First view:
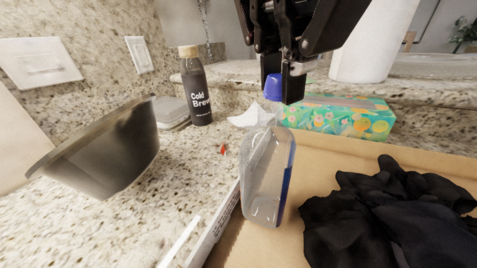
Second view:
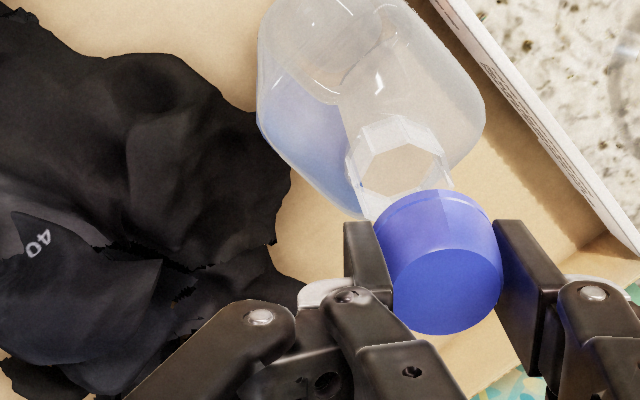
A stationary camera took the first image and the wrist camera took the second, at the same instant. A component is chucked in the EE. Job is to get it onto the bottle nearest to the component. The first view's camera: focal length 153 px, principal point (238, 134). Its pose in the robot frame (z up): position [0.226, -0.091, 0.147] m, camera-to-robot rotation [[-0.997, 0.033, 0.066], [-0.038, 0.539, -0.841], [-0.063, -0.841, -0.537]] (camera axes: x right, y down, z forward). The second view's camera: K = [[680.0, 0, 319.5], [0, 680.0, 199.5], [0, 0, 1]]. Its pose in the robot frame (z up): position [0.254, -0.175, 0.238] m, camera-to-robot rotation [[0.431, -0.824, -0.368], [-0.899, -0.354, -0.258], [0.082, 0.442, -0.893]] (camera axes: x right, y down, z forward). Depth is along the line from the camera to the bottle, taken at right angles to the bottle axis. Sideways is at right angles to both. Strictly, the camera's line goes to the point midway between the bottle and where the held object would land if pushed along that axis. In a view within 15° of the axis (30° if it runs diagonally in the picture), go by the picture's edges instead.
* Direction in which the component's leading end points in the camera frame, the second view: [-0.04, -0.51, 0.86]
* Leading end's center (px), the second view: (428, 240)

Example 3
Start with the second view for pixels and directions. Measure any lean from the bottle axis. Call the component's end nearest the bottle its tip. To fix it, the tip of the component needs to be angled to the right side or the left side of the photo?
It needs to be angled to the left side.
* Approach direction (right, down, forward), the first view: [0.06, 0.84, 0.54]
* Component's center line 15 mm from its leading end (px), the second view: (440, 276)
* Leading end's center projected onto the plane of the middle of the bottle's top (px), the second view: (424, 230)
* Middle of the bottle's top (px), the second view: (404, 185)
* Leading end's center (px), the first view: (278, 97)

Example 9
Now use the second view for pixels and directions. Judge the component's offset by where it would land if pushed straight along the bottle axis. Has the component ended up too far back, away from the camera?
Yes
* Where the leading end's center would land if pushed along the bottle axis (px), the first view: (277, 102)

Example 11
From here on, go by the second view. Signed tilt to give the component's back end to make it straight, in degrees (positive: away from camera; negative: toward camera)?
-3°

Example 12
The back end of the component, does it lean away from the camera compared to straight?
Yes
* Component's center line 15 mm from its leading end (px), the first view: (280, 82)
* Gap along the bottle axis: 5.4 mm
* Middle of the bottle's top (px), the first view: (270, 106)
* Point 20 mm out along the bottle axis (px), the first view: (271, 86)
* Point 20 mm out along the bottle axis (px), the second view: (421, 223)
